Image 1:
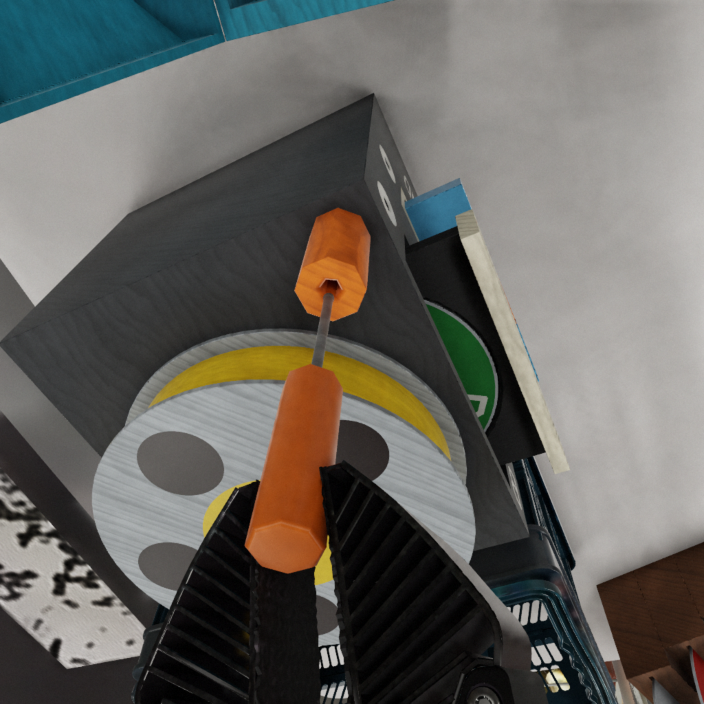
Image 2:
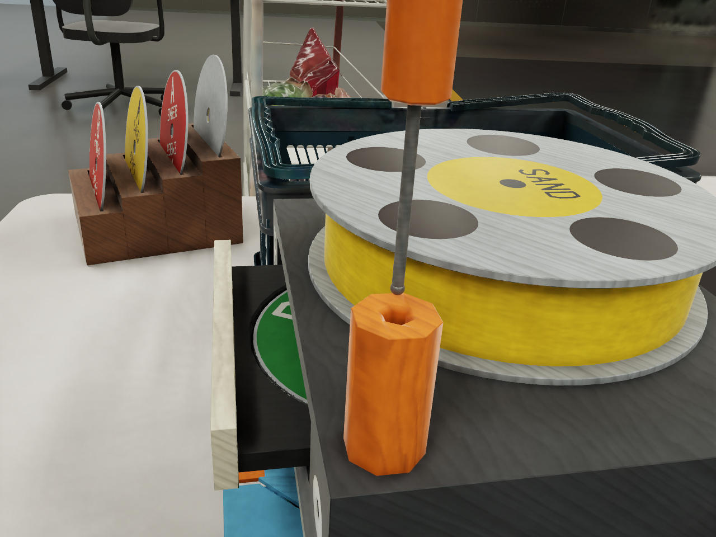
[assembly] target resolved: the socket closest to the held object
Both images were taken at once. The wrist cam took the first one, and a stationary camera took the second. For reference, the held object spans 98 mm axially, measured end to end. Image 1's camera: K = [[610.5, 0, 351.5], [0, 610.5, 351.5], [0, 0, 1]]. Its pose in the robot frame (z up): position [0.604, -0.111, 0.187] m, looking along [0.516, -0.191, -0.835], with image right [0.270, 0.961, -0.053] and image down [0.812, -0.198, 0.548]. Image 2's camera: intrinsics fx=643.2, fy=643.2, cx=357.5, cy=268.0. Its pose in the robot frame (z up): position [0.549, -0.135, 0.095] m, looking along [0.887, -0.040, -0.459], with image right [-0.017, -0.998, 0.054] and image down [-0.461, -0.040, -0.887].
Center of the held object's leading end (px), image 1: (329, 295)
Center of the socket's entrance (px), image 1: (330, 290)
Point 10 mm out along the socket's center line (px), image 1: (327, 305)
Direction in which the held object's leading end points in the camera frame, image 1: [0.05, -0.55, 0.83]
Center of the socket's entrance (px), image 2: (396, 314)
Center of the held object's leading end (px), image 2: (396, 294)
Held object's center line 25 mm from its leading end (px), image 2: (405, 199)
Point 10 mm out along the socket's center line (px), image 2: (400, 279)
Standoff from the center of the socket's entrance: 7 mm
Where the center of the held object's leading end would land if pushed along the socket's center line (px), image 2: (394, 317)
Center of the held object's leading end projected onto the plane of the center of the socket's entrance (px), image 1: (330, 286)
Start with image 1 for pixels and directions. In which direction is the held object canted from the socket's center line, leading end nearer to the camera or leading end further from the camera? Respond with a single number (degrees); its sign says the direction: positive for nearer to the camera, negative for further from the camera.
0
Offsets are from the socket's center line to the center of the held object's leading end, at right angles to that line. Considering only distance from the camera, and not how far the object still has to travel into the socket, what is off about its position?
It is too close to the camera
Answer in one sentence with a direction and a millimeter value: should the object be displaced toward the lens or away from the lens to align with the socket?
It should be displaced 2 mm away from the lens.
